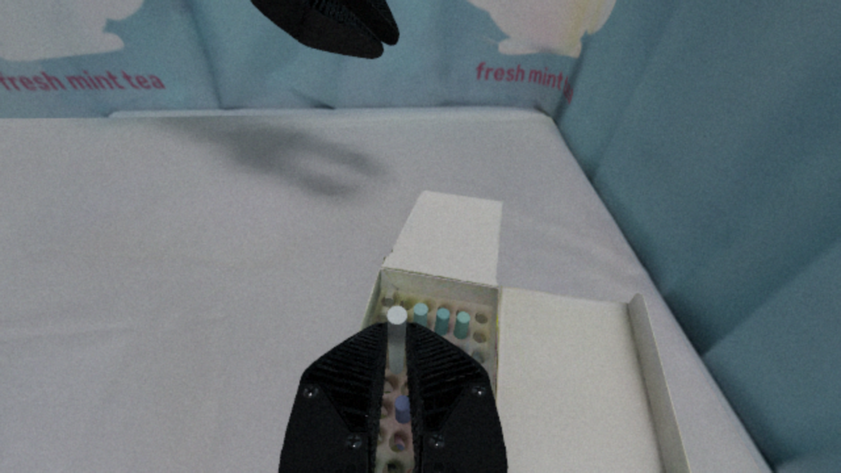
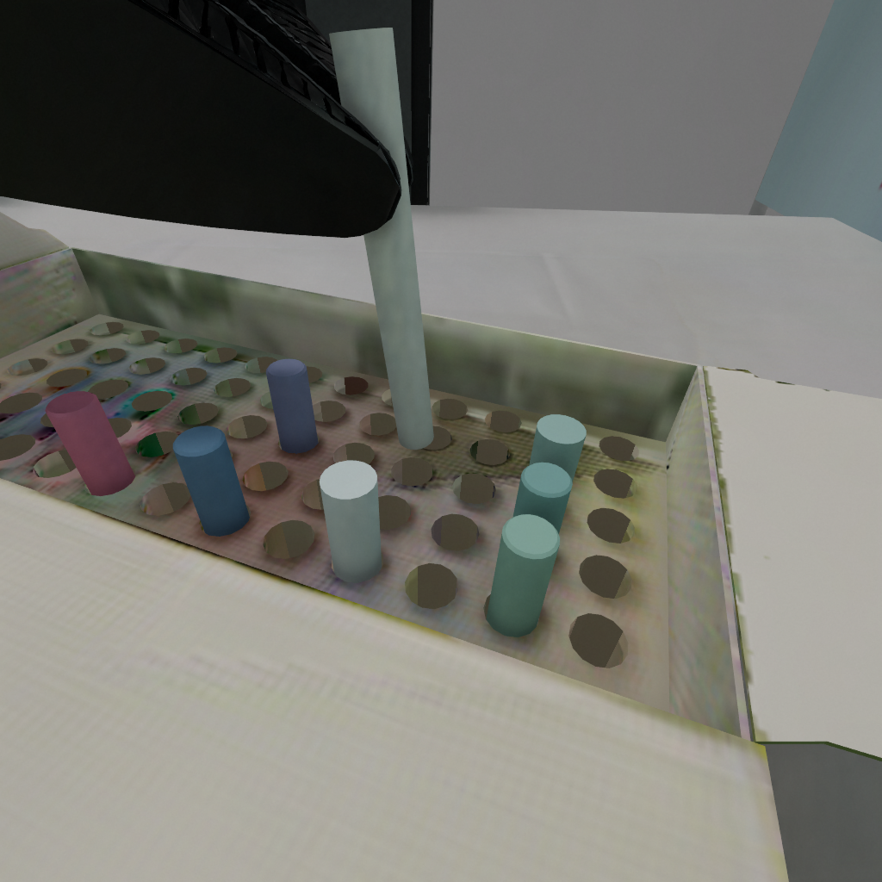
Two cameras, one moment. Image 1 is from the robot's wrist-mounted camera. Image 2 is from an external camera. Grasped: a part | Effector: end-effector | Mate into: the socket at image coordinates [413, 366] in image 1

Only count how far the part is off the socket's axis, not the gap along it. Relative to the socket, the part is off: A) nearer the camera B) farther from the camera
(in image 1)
A
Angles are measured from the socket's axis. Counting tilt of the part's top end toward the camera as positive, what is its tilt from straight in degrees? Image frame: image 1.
6°
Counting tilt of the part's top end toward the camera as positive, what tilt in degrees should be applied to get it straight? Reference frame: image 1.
-6°
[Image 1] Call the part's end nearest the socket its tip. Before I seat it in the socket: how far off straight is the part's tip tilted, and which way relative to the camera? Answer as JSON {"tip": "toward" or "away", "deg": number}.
{"tip": "away", "deg": 6}
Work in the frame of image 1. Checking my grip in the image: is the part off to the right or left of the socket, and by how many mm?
Left, 9.6 mm
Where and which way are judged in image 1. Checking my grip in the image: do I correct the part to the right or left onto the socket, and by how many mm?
Right, 9.6 mm
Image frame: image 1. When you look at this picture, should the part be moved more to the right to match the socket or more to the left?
right
